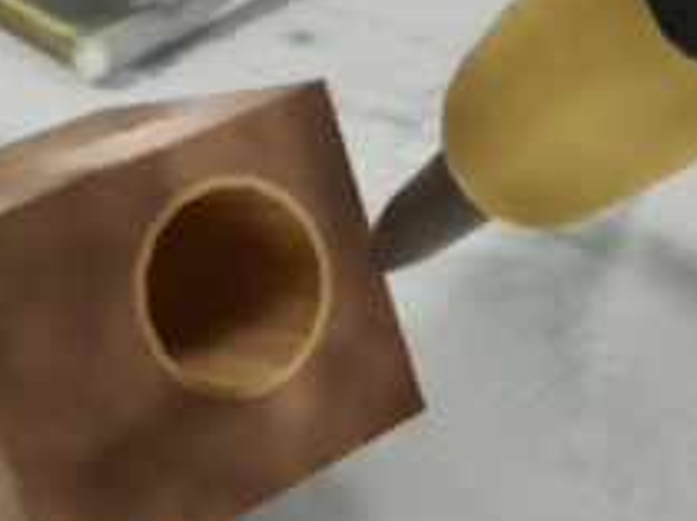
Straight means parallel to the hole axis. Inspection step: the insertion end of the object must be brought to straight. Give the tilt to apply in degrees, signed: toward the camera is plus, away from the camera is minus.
4°
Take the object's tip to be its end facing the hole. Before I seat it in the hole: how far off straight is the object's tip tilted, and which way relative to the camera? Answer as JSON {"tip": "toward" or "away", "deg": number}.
{"tip": "away", "deg": 4}
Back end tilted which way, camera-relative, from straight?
Toward the camera.
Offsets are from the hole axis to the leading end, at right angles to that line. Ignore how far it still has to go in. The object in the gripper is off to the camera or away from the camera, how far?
Away from the camera, 8 mm.
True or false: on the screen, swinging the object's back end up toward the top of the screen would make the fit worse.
True
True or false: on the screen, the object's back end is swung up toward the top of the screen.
True
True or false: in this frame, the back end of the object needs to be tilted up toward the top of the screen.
False
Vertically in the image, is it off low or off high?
High
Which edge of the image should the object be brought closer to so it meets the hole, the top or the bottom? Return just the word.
bottom
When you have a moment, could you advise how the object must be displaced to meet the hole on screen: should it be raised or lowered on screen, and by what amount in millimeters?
Lowered, 4 mm
